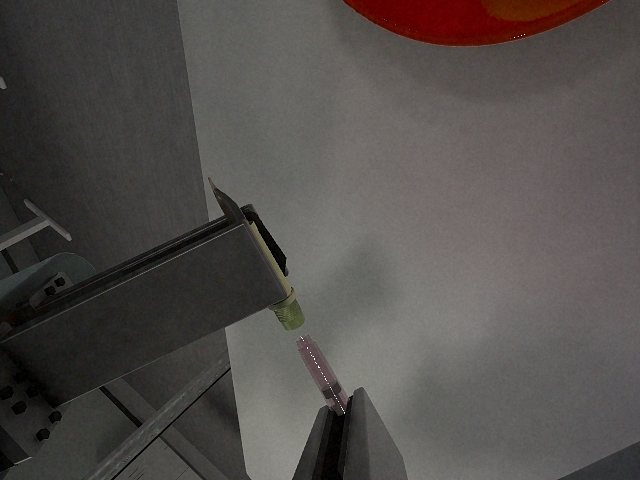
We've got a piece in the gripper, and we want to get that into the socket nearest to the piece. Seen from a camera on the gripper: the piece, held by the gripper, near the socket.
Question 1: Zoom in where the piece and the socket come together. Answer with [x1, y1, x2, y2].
[260, 290, 390, 420]
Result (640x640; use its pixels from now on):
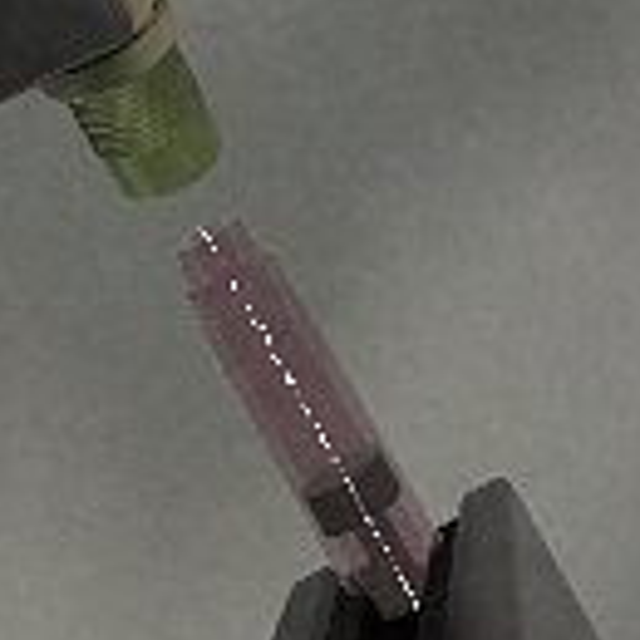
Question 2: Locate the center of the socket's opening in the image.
(173, 166)
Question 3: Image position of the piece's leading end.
(205, 232)
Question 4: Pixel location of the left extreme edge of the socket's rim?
(130, 191)
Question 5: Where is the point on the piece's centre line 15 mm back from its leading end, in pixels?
(308, 413)
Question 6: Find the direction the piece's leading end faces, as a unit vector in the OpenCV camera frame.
[-0.50, -0.87, 0.01]
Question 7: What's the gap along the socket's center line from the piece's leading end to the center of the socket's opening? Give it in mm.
3.1 mm
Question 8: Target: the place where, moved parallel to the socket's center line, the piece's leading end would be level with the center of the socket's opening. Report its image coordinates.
(186, 198)
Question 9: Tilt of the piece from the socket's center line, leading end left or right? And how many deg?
1° left
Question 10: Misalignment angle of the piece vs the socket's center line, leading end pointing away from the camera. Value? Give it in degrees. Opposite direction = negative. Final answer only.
20
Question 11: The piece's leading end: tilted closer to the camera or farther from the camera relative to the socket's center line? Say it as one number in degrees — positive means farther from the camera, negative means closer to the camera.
20
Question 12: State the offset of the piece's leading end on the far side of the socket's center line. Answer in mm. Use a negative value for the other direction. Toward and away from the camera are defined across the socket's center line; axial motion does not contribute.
-5.4
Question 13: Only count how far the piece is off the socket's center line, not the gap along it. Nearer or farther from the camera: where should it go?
farther
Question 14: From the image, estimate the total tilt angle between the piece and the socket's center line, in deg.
20
